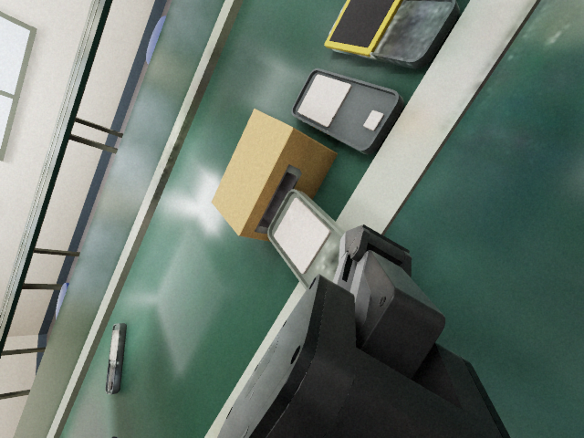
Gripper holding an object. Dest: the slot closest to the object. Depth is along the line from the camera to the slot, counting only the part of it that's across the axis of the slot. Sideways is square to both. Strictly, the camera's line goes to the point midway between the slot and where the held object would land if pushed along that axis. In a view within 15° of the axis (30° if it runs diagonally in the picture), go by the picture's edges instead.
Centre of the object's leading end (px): [282, 211]
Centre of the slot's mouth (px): [278, 201]
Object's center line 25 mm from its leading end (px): [296, 227]
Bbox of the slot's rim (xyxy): [260, 171, 296, 227]
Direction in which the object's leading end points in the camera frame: [-0.48, -0.53, 0.70]
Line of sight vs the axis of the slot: 43°
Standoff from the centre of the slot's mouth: 1.5 mm
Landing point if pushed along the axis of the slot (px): [281, 210]
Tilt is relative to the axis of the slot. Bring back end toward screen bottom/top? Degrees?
Toward screen top, 5°
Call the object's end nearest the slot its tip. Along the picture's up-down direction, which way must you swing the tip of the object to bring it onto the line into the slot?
Downward
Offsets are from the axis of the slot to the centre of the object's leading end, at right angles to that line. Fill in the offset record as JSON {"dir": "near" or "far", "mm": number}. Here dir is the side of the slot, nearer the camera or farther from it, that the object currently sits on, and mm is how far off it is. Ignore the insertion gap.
{"dir": "far", "mm": 10.1}
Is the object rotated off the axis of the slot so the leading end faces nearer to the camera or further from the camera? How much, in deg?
1° further
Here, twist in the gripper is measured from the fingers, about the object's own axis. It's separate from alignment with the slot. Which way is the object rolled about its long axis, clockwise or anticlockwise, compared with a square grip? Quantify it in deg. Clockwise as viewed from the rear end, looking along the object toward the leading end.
0°
